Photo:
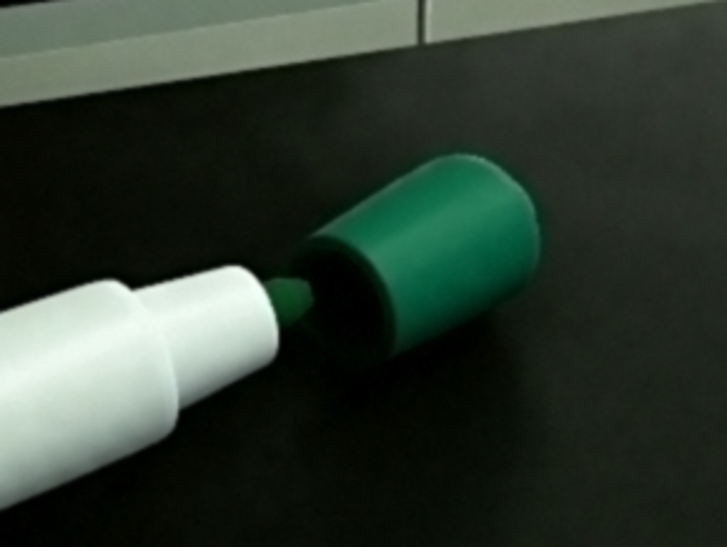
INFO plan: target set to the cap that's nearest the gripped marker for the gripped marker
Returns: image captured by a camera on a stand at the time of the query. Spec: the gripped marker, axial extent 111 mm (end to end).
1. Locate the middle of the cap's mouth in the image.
(338, 303)
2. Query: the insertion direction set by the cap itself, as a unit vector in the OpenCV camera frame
[0.76, -0.43, 0.49]
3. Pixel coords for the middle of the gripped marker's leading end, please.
(306, 293)
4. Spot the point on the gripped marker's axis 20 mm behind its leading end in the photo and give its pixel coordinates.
(144, 355)
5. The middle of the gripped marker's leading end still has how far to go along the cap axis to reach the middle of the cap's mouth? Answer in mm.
2.6 mm
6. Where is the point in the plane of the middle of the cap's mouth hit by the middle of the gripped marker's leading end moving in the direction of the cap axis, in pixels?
(323, 283)
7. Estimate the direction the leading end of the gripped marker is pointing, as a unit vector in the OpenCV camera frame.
[0.86, -0.34, 0.39]
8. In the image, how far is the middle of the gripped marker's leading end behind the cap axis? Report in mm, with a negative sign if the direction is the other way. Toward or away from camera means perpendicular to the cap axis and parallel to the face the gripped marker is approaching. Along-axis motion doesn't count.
0.7
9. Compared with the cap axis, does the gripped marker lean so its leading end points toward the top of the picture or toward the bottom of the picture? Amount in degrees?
7.1° down
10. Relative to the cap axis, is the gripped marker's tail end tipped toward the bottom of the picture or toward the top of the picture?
up
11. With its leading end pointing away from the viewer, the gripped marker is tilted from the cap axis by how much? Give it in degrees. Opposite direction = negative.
-6.1
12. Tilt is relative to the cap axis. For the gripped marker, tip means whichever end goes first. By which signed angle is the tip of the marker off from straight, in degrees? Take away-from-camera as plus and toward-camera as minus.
-6.1°
